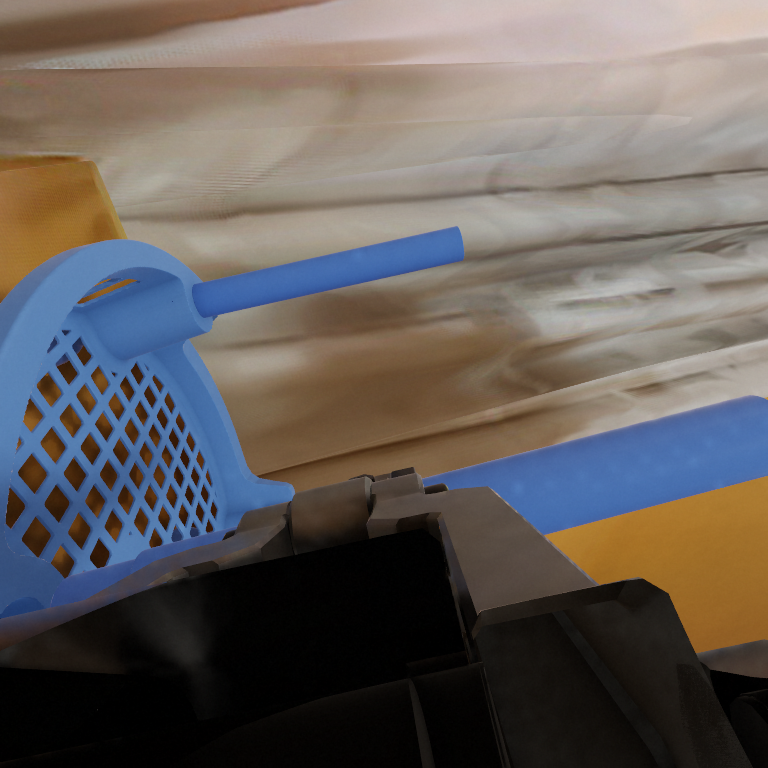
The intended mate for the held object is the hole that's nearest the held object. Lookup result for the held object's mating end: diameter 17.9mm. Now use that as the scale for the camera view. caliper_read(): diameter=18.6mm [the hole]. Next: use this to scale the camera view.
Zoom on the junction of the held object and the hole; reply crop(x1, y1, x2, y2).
crop(0, 520, 190, 710)
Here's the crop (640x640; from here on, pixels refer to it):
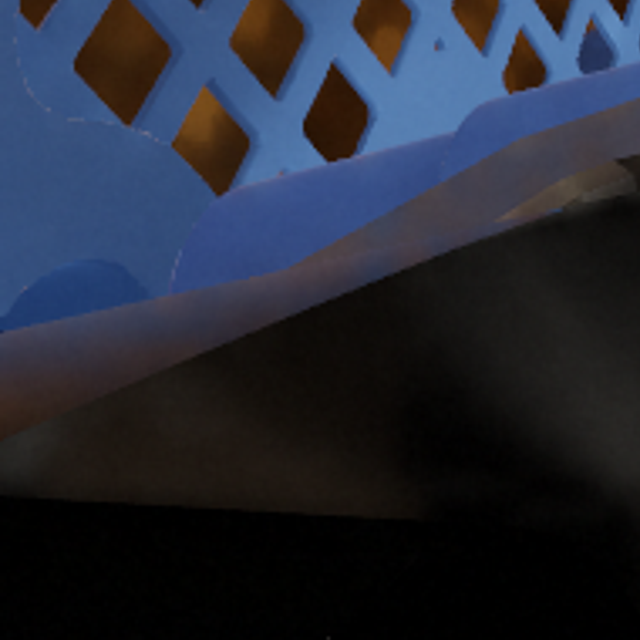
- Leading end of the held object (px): [239, 315]
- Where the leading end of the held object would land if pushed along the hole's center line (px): [78, 350]
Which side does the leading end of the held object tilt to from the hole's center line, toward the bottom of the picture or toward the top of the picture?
Down
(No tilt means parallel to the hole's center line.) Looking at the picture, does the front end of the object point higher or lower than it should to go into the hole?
lower
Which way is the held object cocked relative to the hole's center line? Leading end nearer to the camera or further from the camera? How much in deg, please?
2° nearer
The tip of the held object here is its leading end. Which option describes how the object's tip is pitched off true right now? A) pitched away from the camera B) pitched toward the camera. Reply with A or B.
B
